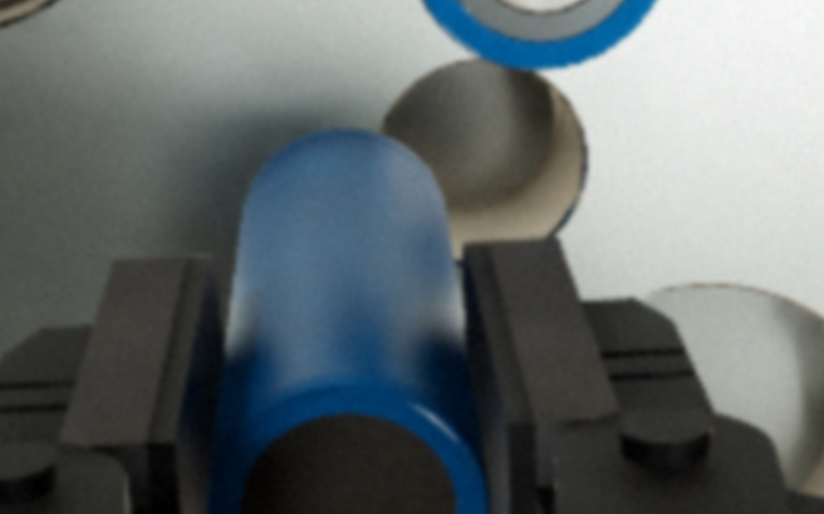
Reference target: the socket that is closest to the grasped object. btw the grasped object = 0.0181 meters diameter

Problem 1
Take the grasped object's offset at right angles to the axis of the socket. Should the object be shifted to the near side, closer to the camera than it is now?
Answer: Yes
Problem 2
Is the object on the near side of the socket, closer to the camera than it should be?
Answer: No
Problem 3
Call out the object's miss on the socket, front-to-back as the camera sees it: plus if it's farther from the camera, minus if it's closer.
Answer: +1 mm
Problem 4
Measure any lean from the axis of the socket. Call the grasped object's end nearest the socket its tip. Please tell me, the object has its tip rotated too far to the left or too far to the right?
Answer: Too far to the right.
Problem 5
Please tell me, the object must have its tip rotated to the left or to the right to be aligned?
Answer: To the left.
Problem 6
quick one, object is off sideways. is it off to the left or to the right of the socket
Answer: to the left
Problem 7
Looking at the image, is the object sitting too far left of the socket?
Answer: Yes
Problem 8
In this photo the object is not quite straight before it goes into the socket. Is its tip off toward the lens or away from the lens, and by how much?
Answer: Away from the lens, 2°
